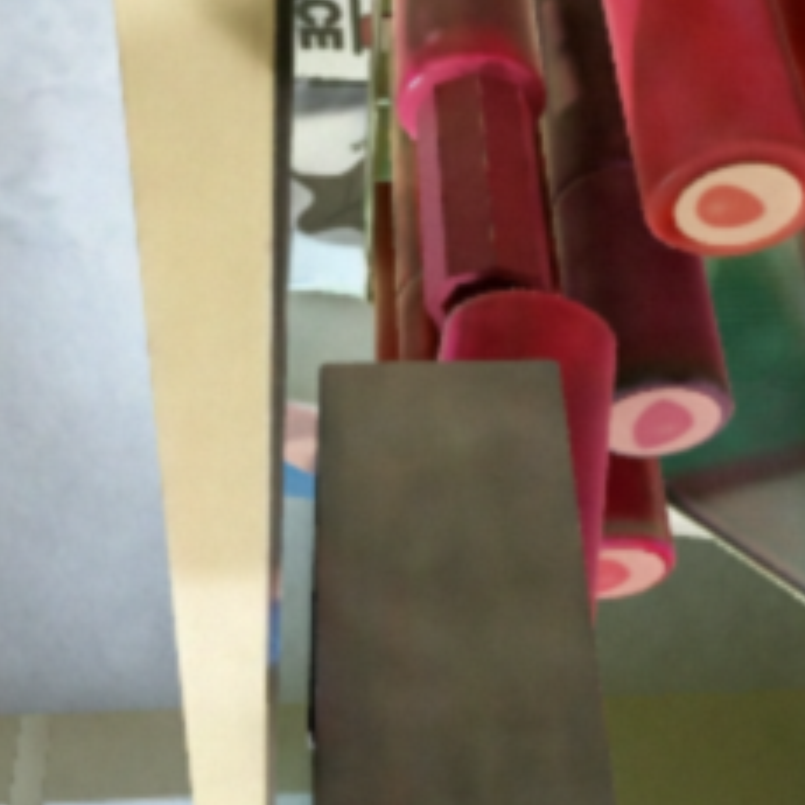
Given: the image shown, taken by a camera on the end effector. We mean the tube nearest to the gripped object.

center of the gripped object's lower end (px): [530, 338]
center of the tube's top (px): [489, 306]
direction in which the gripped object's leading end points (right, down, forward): [0.12, -0.73, 0.68]
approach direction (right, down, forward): [-0.08, -0.73, 0.68]
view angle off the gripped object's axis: 56°
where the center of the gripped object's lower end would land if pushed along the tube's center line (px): [525, 299]
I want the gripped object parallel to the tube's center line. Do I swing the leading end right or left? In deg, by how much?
12° left
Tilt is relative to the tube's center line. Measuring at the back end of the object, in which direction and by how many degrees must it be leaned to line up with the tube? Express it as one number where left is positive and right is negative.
-12°
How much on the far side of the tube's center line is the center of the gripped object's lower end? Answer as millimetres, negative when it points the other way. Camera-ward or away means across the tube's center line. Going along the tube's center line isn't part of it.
-0.5
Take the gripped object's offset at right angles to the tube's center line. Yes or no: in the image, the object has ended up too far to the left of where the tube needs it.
No
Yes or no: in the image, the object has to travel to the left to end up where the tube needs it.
Yes
